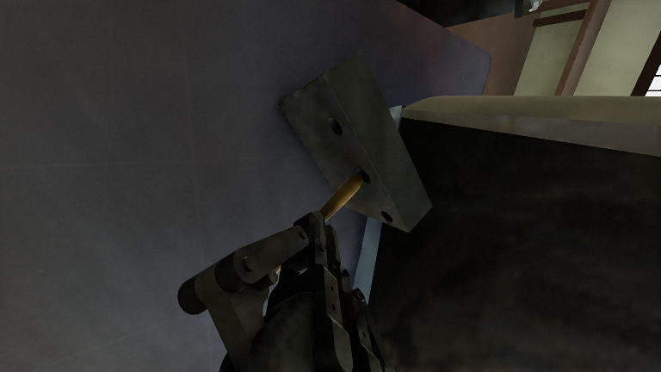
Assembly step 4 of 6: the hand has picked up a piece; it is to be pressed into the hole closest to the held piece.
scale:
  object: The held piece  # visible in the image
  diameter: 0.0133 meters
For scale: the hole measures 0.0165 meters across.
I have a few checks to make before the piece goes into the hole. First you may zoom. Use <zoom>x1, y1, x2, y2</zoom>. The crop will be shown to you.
<zoom>290, 140, 390, 240</zoom>
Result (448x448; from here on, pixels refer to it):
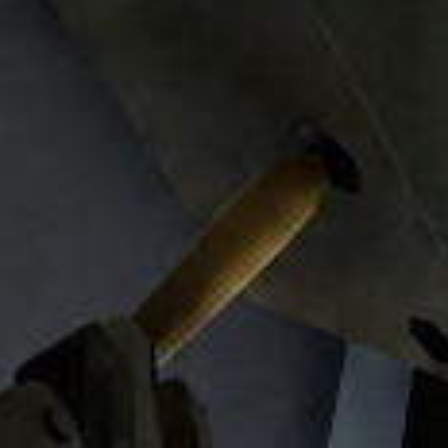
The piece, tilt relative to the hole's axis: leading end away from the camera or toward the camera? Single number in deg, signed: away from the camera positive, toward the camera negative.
2
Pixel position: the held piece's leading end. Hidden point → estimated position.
[316, 160]
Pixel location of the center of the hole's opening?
[329, 160]
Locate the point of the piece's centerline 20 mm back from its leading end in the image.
[251, 229]
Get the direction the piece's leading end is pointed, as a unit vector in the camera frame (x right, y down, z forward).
[0.67, -0.67, 0.33]
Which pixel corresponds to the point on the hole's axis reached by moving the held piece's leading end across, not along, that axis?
[322, 167]
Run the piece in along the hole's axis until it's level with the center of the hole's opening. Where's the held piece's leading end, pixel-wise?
[323, 154]
